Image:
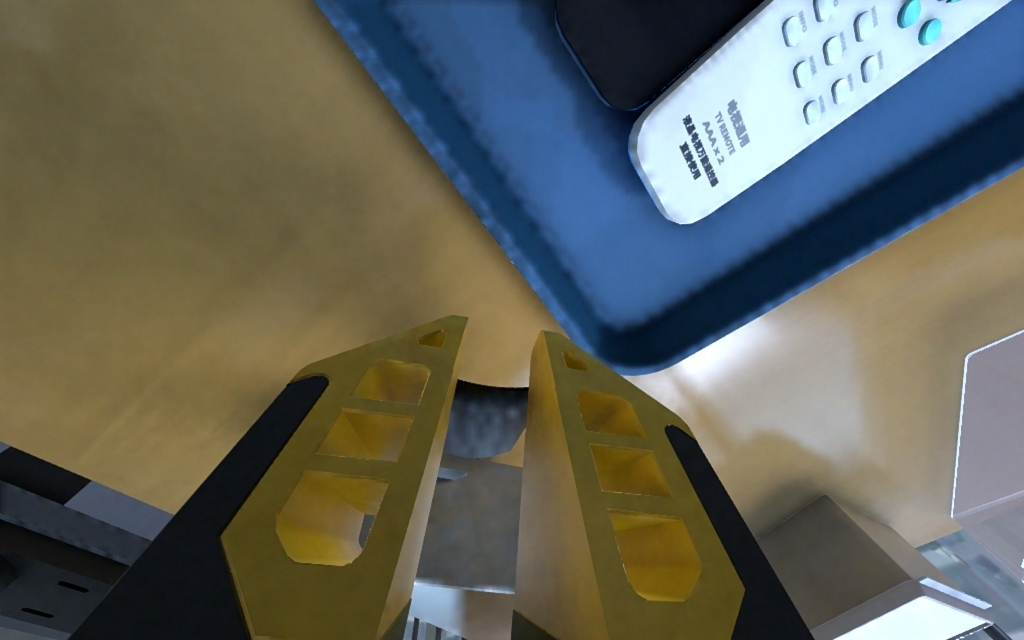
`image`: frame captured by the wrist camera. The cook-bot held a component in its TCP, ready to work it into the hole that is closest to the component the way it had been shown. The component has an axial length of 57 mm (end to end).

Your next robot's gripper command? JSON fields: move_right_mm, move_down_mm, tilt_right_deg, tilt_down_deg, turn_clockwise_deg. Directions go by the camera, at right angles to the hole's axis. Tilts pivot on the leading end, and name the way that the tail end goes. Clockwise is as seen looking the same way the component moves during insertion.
{"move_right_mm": -13.2, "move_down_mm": 6.4, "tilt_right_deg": 9, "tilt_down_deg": 2, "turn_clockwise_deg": 0}

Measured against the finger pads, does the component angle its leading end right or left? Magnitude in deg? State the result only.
1° left

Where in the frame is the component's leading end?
[466, 449]

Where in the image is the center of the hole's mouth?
[423, 473]

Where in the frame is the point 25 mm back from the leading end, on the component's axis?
[472, 427]

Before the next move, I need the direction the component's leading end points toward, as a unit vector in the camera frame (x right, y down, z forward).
[-0.19, 0.60, 0.78]

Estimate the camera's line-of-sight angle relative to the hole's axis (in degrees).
13

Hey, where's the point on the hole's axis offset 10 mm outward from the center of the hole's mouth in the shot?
[427, 468]

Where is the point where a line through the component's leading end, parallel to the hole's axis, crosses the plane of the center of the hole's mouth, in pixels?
[455, 460]
